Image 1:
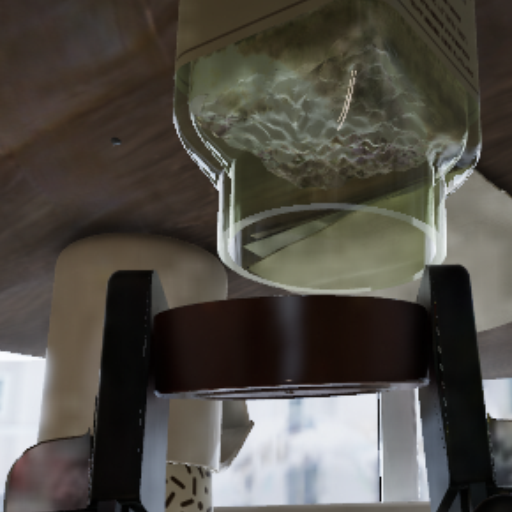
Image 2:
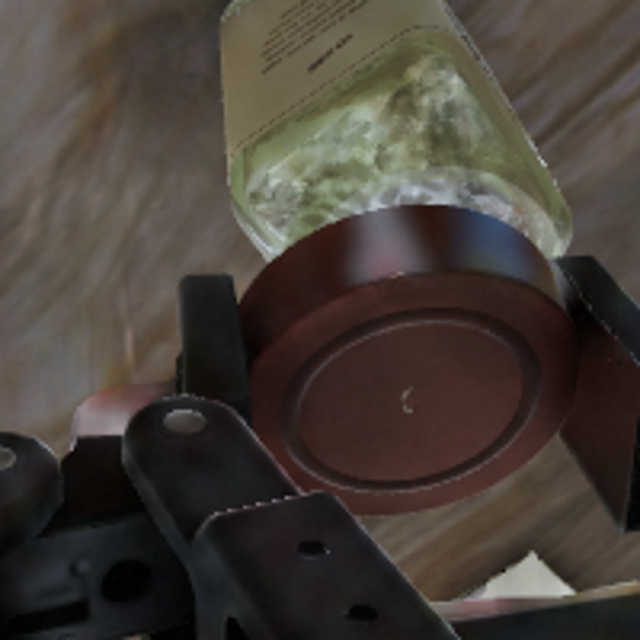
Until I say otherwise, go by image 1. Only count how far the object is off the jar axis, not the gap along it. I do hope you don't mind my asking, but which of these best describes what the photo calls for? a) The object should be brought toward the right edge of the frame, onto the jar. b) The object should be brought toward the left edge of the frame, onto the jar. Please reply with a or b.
a
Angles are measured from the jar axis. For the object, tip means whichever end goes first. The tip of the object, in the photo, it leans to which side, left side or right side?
left
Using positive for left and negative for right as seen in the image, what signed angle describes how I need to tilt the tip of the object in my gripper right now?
-3°
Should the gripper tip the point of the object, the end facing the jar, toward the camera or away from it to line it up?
Away from it
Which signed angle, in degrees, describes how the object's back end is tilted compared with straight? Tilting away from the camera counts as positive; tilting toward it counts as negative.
+11°
